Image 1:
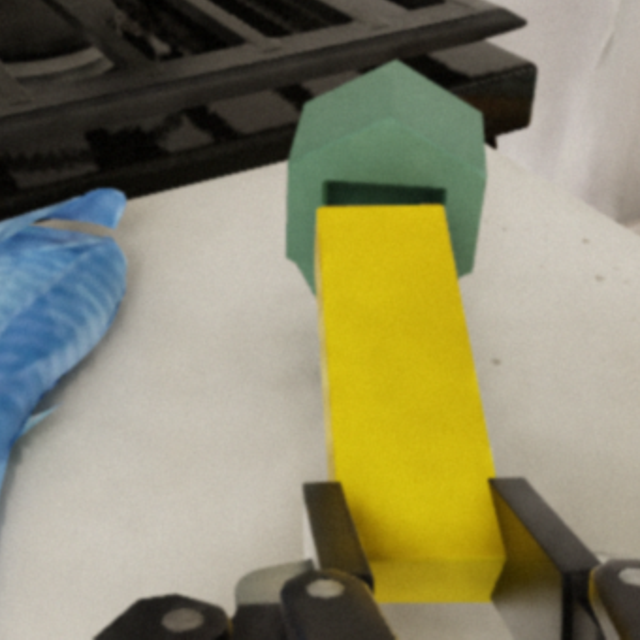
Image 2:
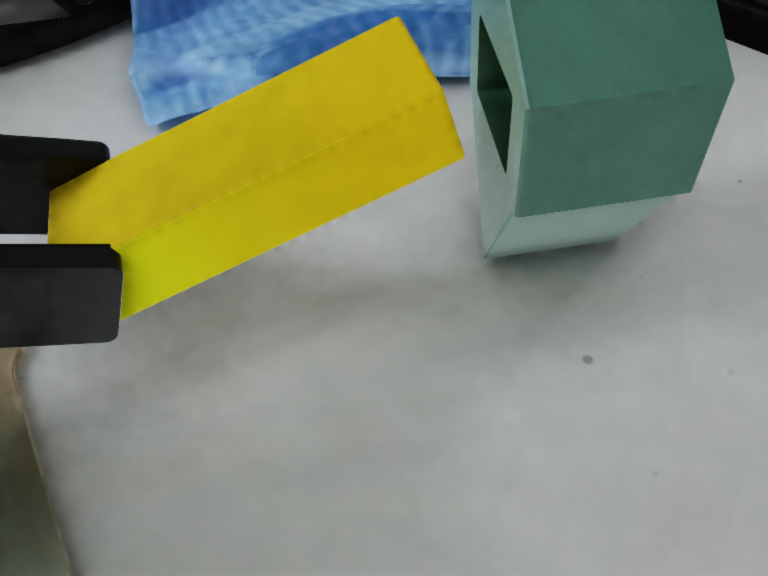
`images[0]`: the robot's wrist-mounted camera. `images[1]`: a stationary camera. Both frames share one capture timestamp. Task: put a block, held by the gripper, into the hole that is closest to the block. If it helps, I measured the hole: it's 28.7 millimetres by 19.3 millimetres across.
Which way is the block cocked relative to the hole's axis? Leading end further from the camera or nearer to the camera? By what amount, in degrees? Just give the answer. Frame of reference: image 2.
nearer, 1°

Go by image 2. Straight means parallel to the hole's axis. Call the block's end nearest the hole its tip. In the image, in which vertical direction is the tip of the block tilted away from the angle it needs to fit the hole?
Up

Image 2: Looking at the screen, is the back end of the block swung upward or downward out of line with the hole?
downward

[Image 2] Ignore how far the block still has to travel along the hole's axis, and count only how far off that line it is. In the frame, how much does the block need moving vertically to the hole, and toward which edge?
3.3 mm, toward the bottom edge

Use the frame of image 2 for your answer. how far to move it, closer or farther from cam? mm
farther, 1.6 mm
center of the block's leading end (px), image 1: (376, 233)
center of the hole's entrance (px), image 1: (381, 220)
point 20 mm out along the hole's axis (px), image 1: (376, 265)
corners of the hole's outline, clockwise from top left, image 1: (322, 179), (447, 188), (438, 259), (319, 249)
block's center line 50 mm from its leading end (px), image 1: (400, 419)
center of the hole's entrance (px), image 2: (492, 93)
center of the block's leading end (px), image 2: (432, 85)
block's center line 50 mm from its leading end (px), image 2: (213, 191)
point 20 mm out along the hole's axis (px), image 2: (396, 107)
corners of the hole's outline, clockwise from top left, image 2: (479, 12), (512, 96), (506, 176), (477, 91)
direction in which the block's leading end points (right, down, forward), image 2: [0.91, -0.42, -0.09]
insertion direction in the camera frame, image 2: [0.99, -0.14, 0.01]
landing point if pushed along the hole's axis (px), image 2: (492, 76)
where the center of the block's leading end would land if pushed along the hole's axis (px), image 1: (379, 206)

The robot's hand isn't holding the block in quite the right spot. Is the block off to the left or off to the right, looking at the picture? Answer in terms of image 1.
It's off to the left.

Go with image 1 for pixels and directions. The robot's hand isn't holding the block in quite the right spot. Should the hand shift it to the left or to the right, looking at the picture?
It should shift it to the right.
